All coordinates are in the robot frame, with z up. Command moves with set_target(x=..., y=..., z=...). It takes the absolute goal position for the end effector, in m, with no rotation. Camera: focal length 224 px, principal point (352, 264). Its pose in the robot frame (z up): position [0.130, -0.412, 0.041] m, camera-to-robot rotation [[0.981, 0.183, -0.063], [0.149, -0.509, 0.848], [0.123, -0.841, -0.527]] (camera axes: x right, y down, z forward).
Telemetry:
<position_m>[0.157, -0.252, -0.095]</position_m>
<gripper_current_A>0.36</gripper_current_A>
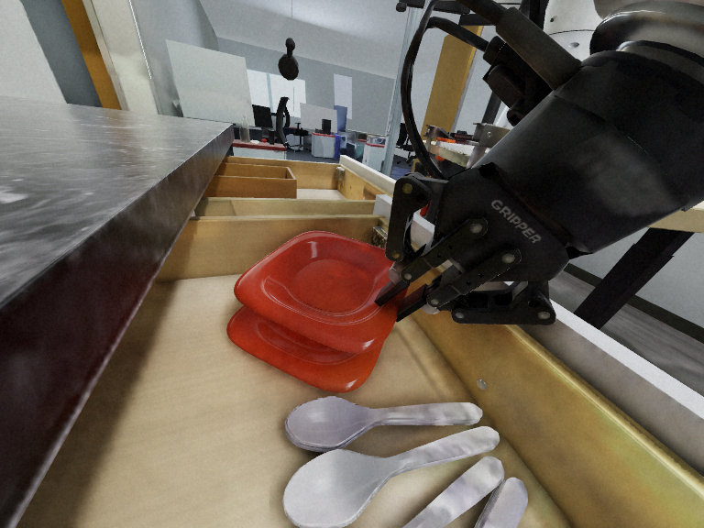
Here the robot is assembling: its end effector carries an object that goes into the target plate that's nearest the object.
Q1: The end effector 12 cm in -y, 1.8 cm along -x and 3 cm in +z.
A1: set_target(x=0.139, y=-0.372, z=-0.065)
